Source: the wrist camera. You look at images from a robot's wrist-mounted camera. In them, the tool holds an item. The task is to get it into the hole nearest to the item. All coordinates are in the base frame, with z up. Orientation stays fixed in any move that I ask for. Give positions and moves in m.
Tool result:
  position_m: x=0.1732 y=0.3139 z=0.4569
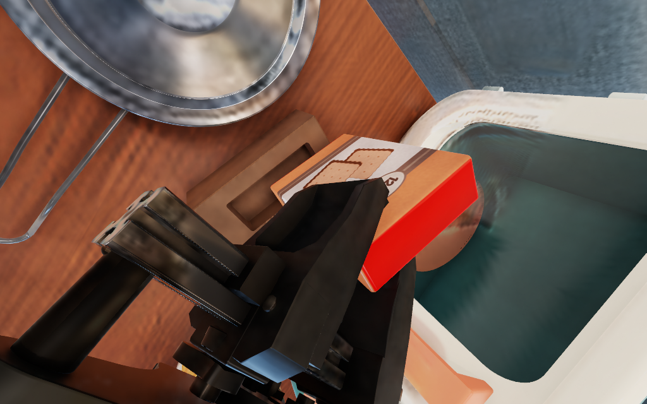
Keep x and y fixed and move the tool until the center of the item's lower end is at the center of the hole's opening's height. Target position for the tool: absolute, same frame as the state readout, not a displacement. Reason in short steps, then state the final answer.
Now at x=0.1732 y=0.3139 z=0.4569
Move by x=0.0000 y=0.0000 z=-0.0042
x: 0.1732 + 0.0000 = 0.1732
y: 0.3139 + 0.0000 = 0.3139
z: 0.4569 - 0.0042 = 0.4527
So: x=0.1732 y=0.3139 z=0.4527
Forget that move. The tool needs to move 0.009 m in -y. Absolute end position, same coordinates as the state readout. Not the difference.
x=0.1732 y=0.3049 z=0.4569
